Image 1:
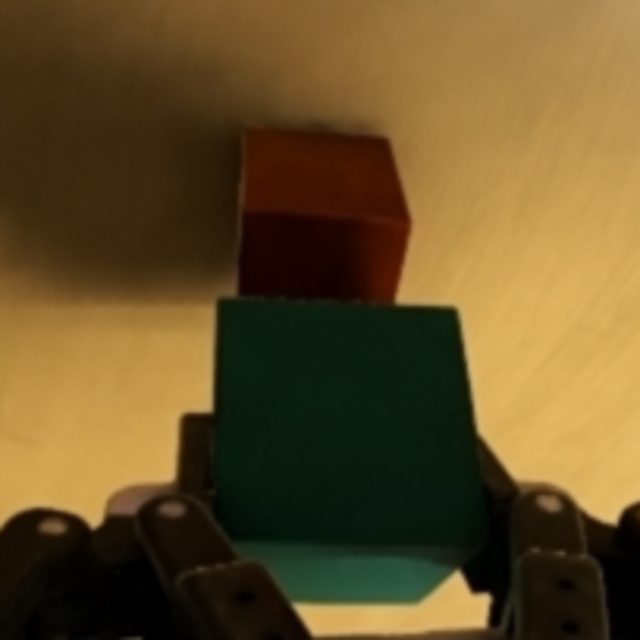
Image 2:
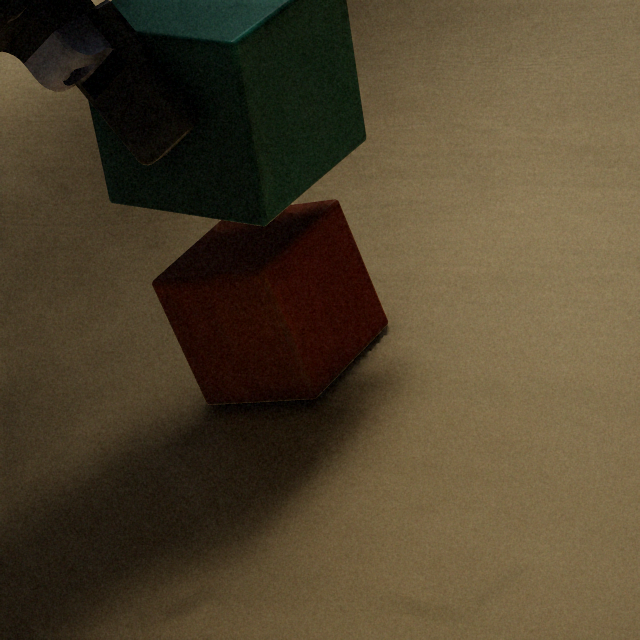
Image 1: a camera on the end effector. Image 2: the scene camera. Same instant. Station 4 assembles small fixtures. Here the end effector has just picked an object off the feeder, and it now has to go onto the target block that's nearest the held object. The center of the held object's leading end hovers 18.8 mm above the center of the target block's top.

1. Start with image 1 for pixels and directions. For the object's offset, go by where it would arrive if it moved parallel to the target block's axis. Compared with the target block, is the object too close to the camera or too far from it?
Too far
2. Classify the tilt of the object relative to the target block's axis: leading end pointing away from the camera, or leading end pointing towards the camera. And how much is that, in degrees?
towards, 14 degrees
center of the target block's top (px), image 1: (319, 282)
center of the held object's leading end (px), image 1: (324, 360)
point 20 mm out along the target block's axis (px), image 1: (323, 341)
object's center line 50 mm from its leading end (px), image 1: (330, 578)
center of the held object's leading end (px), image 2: (239, 172)
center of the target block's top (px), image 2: (243, 239)
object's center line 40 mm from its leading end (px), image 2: (213, 31)
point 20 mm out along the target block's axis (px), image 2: (215, 173)
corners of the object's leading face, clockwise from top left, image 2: (108, 204), (216, 120), (369, 140), (265, 229)
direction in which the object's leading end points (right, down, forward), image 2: [0.15, 0.86, 0.49]
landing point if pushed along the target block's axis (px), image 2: (266, 234)
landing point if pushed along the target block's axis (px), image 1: (321, 304)
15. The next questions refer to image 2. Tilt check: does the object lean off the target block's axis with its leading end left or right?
left
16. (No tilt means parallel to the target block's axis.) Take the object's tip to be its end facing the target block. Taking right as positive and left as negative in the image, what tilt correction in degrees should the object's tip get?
12°
